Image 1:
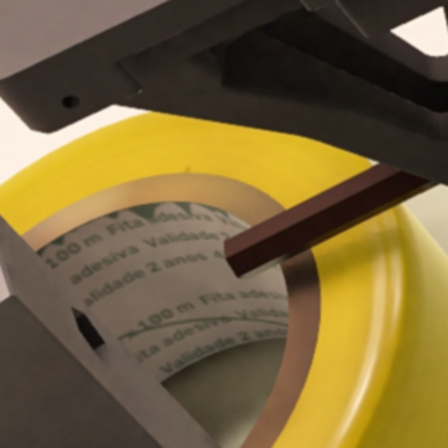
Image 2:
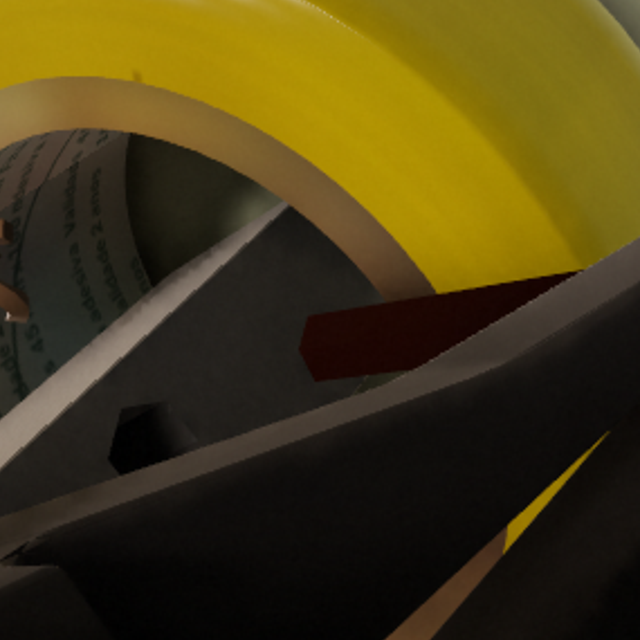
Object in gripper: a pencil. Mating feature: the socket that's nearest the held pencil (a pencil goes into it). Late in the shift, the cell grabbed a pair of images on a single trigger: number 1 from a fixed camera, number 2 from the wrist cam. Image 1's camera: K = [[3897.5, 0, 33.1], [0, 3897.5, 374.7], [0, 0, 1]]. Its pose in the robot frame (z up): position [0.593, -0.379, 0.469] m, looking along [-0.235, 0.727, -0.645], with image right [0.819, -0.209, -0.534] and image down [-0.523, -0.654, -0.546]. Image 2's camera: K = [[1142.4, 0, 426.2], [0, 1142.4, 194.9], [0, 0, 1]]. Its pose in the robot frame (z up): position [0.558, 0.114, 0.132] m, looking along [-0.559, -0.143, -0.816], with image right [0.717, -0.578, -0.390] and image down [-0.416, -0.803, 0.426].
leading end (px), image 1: (235, 260)
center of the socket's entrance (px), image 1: (92, 336)
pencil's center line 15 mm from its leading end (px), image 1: (311, 222)
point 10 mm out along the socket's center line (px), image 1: (142, 304)
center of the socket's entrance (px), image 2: (154, 449)
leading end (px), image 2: (323, 347)
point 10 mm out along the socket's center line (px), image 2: (209, 422)
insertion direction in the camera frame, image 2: [-0.72, 0.42, 0.56]
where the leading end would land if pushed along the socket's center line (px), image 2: (168, 426)
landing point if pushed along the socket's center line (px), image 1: (102, 345)
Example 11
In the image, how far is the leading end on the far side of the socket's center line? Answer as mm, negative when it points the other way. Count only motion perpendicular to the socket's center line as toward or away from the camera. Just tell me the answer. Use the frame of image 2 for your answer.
3
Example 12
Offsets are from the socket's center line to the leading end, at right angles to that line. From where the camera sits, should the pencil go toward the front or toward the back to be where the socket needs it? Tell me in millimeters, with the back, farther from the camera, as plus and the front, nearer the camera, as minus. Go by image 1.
-3 mm
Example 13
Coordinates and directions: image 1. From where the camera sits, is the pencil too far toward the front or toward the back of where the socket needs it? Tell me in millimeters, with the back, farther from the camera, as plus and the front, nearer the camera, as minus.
+3 mm
